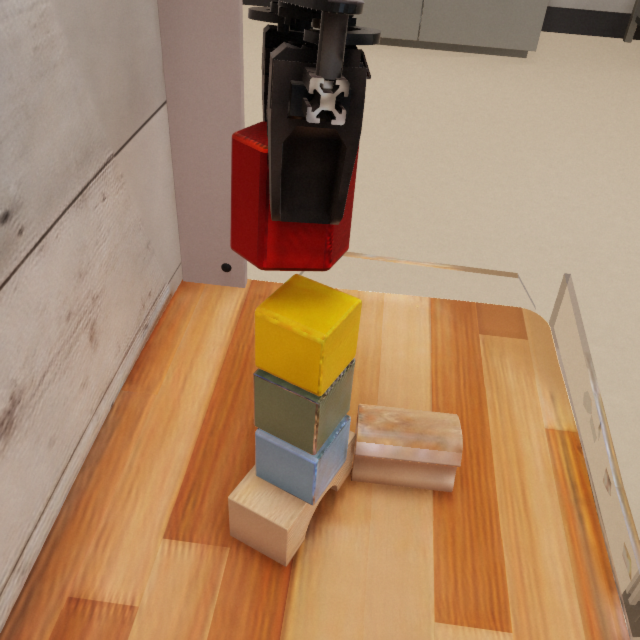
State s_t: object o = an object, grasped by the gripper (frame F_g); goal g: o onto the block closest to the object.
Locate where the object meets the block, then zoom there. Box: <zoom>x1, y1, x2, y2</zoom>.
<zoom>170, 190, 400, 420</zoom>
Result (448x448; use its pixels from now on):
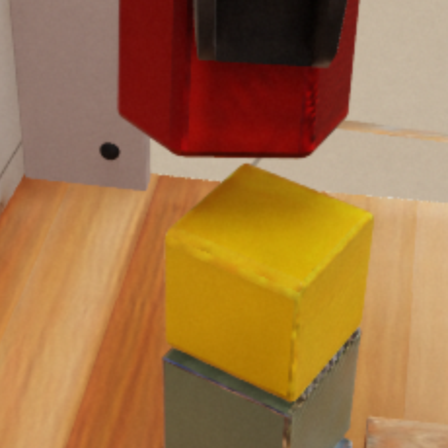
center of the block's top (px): [271, 219]
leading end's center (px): [233, 118]
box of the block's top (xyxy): [162, 157, 376, 289]
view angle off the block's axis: 52°
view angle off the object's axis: 68°
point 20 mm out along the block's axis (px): [276, 129]
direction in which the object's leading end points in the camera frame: [-0.07, 0.88, 0.47]
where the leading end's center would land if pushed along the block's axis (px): [231, 191]
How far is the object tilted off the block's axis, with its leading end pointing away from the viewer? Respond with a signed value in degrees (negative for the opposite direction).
-11
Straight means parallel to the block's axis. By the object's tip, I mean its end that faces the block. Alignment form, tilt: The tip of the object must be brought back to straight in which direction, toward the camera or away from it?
The tip must be brought back 11° away from the camera.
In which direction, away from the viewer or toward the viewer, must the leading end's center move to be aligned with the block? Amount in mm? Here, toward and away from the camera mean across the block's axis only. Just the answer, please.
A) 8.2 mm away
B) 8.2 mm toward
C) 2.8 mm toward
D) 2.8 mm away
B
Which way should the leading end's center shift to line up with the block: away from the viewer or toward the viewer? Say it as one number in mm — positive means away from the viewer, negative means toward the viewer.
-8.2
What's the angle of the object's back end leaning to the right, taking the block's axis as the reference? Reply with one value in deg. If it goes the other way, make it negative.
+1
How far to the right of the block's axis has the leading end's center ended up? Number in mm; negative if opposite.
-7.7
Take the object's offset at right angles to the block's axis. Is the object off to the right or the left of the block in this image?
The left
